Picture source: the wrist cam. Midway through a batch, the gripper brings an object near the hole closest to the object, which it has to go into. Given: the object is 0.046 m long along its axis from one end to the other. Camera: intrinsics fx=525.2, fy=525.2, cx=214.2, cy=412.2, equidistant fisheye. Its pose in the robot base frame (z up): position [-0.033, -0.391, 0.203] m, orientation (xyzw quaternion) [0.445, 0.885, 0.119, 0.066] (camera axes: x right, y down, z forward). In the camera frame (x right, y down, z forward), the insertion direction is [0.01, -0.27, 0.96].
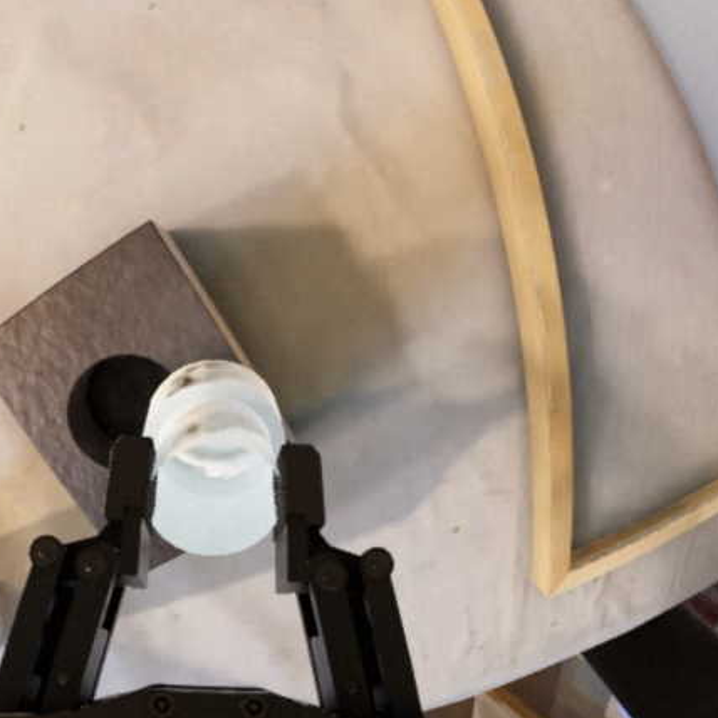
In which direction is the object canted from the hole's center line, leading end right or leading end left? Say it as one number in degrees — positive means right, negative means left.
-3
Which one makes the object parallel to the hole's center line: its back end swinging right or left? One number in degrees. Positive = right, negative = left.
-3
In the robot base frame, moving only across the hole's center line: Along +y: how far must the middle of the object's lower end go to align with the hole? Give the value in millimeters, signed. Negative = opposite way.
-21
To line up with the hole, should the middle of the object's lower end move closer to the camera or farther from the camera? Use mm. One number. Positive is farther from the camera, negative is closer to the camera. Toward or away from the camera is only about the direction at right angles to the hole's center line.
11
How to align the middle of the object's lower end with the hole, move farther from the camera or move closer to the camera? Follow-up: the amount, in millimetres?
Farther, 11 mm
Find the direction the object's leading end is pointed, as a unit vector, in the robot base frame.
[-0.11, -0.10, -0.99]
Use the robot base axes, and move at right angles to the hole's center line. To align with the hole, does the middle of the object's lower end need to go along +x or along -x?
+x
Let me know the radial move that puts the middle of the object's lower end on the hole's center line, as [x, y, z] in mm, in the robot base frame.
[18.2, -21.1, 0.0]
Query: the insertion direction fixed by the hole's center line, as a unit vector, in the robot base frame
[0.00, 0.00, -1.00]
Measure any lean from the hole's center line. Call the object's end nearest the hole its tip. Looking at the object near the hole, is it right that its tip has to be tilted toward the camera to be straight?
No
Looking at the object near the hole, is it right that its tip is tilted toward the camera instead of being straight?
Yes
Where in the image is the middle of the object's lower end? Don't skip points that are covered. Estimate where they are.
(212, 418)
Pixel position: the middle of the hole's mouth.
(125, 414)
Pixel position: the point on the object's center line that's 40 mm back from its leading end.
(212, 491)
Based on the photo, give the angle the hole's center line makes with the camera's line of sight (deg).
19 degrees
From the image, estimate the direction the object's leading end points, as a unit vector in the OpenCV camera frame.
[0.00, -0.41, 0.91]
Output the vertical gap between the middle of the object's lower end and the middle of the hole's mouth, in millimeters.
11 mm
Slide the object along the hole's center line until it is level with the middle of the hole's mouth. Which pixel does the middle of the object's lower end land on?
(213, 408)
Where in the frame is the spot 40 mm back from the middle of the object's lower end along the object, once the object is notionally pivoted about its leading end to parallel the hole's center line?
(210, 468)
